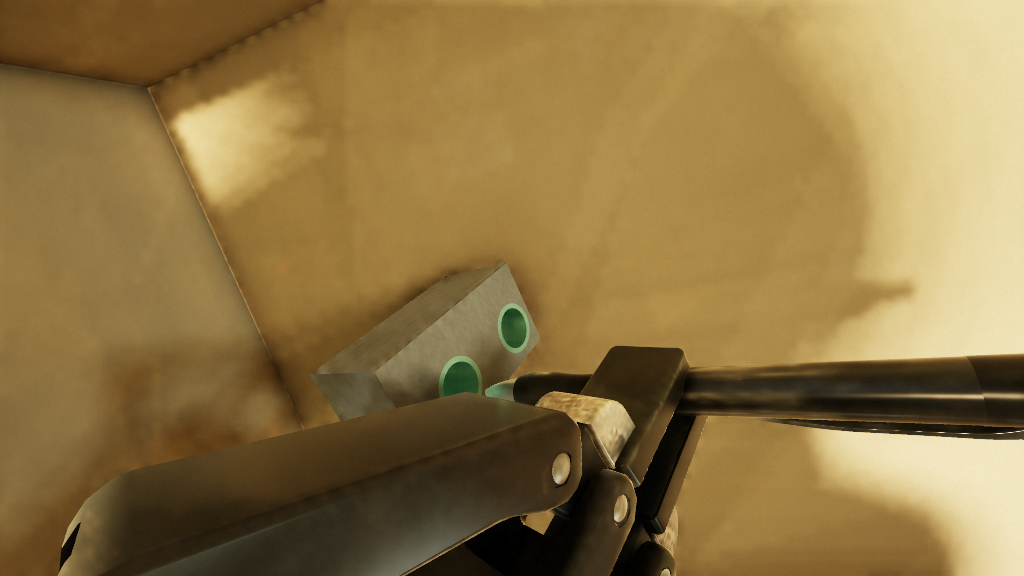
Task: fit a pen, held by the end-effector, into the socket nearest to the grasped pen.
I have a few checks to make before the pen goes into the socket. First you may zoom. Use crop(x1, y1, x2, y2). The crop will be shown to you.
crop(440, 280, 670, 510)
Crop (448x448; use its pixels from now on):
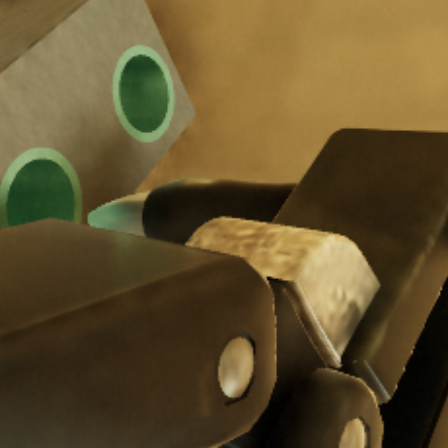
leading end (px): [91, 218]
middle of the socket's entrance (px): [42, 205]
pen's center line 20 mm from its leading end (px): [176, 218]
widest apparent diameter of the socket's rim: 96 px
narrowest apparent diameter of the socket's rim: 68 px
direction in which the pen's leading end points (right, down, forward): [-0.77, 0.17, 0.62]
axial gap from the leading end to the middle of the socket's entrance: 5.8 mm
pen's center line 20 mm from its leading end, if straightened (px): [176, 220]
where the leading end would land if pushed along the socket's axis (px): [68, 218]

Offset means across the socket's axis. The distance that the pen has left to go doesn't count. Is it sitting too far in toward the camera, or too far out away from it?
Too far out away from it

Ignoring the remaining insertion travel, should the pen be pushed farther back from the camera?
No.

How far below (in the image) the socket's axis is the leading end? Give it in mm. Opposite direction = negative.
2.3

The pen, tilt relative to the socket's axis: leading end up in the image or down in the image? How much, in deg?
1 degree down

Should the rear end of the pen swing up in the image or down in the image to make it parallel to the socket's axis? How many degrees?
1 degree down
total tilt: 1 degree
